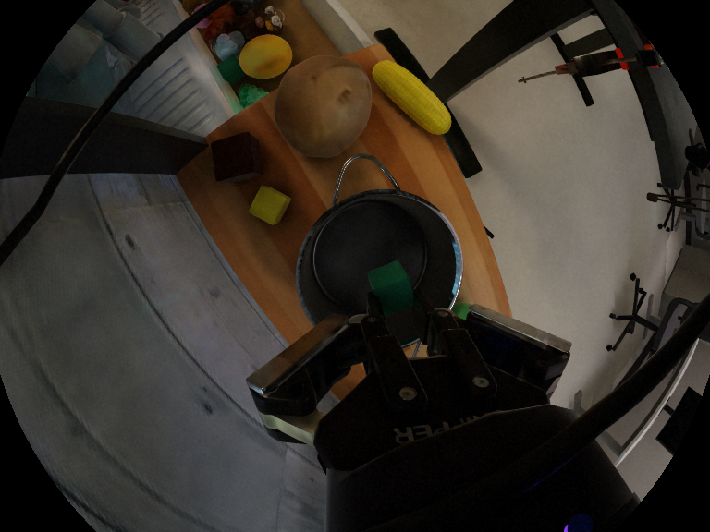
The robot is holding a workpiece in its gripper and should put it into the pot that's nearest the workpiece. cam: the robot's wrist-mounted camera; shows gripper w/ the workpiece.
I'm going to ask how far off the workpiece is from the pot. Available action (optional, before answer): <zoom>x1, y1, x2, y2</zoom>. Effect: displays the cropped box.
<zoom>160, 140, 470, 450</zoom>
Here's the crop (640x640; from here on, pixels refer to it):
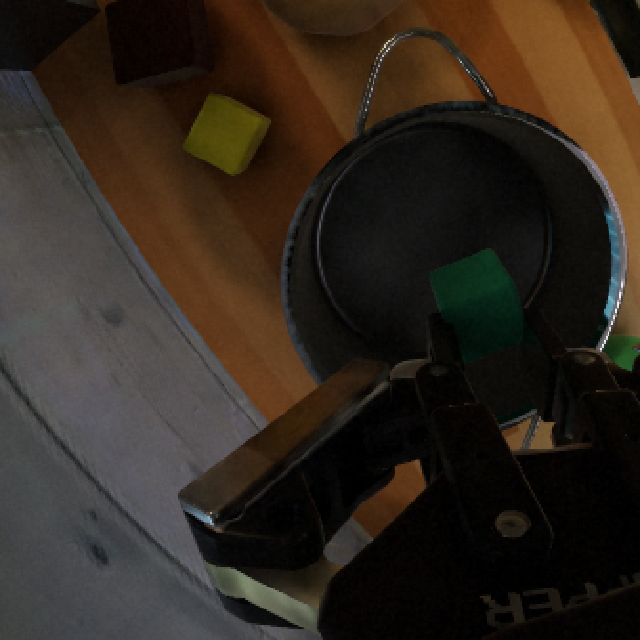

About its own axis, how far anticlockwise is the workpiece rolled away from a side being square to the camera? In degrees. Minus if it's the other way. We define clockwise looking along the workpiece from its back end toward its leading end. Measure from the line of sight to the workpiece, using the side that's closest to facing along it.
-5

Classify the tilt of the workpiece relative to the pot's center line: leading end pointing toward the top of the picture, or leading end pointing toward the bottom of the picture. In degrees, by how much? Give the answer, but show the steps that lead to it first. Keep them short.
Leading end at (469, 287)
20 mm back along its center line: (483, 315)
If it were straight, that would be at (484, 306)
The difference has a component of 8.6 px toward the bottom of the picture
At about 2.97 px/mm, that's 8.6 / 2.97 = 2.9 mm
Its back end leans asin(2.9 / 20) = 8° that way, so its leading end points toward the top of the picture
Answer: 8 degrees up

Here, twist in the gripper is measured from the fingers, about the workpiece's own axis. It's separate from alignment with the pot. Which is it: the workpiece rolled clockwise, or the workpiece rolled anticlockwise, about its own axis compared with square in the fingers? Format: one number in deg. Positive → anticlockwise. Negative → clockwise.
+19

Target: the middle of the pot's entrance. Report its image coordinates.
(466, 287)

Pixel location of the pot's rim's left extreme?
(290, 294)

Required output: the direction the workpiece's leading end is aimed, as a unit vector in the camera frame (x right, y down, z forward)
[-0.11, -0.40, 0.91]

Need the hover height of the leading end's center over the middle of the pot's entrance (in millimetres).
1.9

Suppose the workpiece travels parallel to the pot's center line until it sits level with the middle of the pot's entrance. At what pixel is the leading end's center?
(468, 285)
